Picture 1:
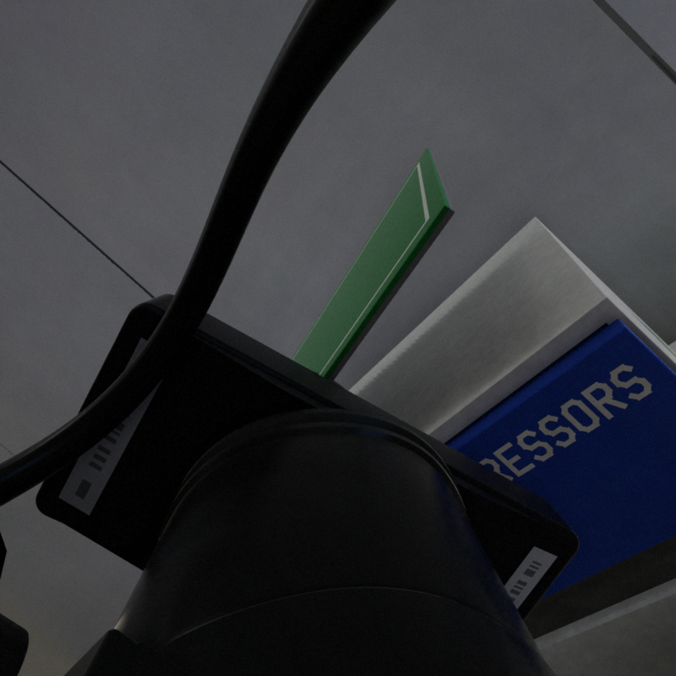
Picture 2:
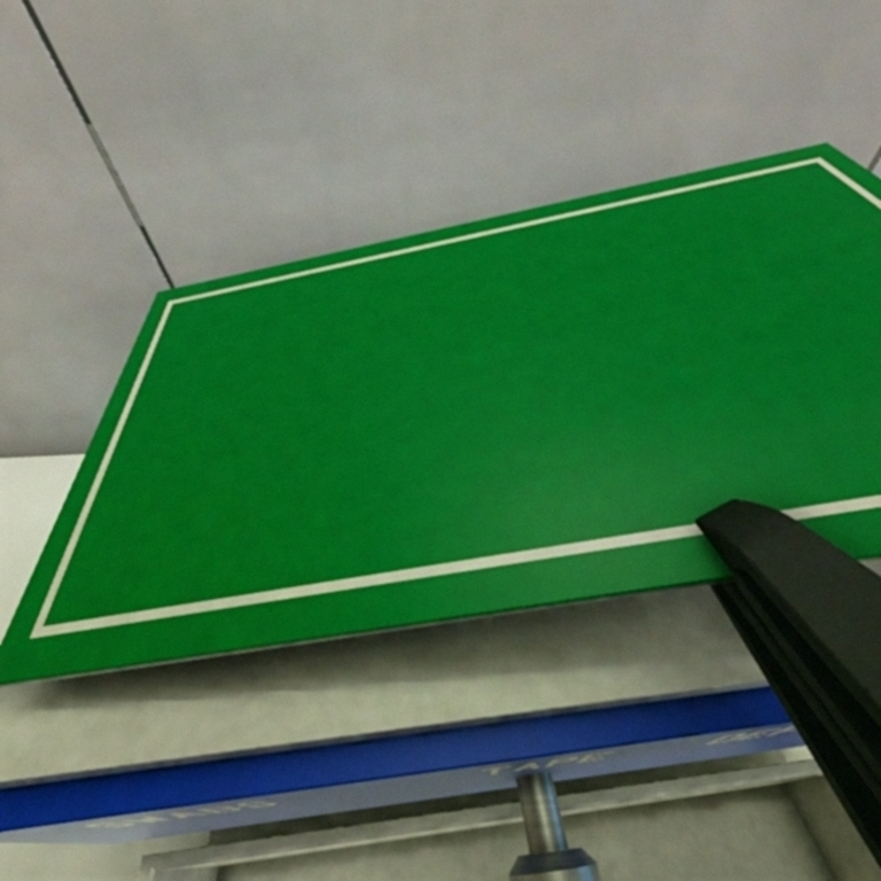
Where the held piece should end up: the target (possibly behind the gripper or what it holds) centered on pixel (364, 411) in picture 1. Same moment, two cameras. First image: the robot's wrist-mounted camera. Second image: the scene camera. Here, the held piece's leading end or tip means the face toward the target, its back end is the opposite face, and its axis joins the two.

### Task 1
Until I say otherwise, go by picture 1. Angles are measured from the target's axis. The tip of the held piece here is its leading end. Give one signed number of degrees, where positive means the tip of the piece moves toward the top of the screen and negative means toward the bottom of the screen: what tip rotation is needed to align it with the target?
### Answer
-13.1
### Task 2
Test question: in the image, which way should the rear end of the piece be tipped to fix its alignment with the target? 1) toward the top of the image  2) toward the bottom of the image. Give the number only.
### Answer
1
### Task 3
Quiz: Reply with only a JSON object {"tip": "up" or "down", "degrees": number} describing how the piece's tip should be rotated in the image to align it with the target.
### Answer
{"tip": "down", "degrees": 13.1}
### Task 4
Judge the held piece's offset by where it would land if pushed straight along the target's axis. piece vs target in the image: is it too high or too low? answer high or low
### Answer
low
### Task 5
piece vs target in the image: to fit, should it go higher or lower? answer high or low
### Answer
high
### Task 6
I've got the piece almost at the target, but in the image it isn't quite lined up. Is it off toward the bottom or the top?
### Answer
bottom
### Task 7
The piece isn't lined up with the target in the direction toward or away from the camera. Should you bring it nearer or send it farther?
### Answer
Farther
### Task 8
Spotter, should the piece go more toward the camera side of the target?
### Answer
No
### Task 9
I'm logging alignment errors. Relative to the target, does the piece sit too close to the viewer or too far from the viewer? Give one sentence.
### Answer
It sits too close to the viewer.
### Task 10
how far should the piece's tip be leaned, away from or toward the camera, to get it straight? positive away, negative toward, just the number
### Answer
-4.4°
